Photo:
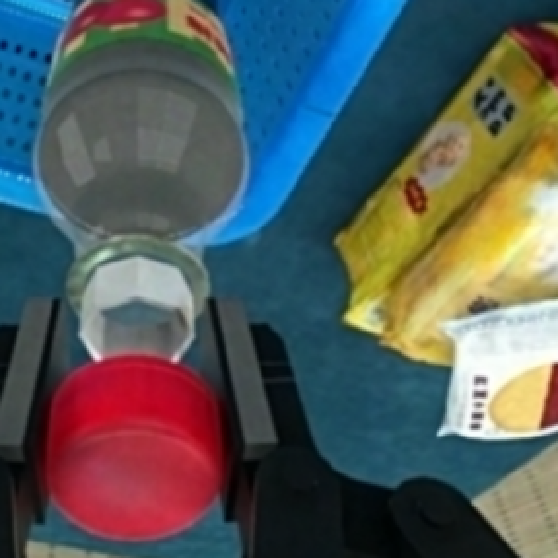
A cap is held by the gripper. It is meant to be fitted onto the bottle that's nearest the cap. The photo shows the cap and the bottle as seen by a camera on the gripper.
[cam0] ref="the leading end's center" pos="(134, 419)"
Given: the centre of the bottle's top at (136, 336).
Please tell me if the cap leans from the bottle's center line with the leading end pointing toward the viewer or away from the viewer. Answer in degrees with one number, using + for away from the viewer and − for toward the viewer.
13
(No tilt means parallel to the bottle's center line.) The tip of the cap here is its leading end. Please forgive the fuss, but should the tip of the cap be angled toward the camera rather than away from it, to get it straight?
Yes
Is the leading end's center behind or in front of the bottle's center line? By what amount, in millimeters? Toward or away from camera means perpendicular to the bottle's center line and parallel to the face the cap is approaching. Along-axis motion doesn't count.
in front, 7.1 mm
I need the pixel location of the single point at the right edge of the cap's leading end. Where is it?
(218, 420)
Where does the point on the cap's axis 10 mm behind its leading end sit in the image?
(134, 460)
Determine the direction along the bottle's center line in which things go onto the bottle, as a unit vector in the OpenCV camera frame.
[0.01, -0.70, 0.72]
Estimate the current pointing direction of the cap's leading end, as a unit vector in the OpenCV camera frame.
[-0.01, -0.52, 0.85]
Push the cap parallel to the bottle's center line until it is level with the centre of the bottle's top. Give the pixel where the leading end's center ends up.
(137, 314)
